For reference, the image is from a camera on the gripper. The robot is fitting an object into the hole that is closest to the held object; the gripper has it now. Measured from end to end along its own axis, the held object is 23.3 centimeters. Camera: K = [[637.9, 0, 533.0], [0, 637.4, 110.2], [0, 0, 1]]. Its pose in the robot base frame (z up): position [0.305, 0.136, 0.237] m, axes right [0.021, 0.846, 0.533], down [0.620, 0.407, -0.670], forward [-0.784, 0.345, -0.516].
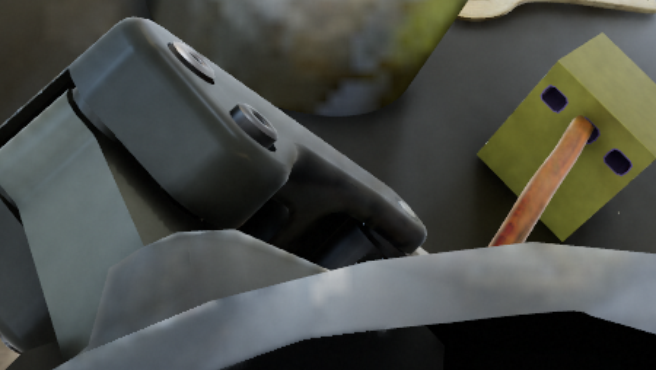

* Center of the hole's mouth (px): (585, 130)
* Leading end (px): (583, 124)
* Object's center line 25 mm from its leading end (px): (567, 148)
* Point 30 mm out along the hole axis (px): (559, 156)
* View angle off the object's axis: 27 degrees
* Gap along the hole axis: 0.9 mm
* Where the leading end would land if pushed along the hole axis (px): (583, 123)
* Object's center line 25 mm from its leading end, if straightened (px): (560, 145)
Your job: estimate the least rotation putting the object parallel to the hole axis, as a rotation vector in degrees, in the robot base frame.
[1, 2, -7]
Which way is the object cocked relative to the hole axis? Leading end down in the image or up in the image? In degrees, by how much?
2 degrees up
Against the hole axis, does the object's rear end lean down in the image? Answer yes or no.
Yes
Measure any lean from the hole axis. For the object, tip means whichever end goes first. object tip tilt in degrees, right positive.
-7
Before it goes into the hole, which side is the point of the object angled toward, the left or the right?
It's angled toward the left.
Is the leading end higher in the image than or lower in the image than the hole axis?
Higher
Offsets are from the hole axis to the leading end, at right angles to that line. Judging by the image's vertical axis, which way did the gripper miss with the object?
Up
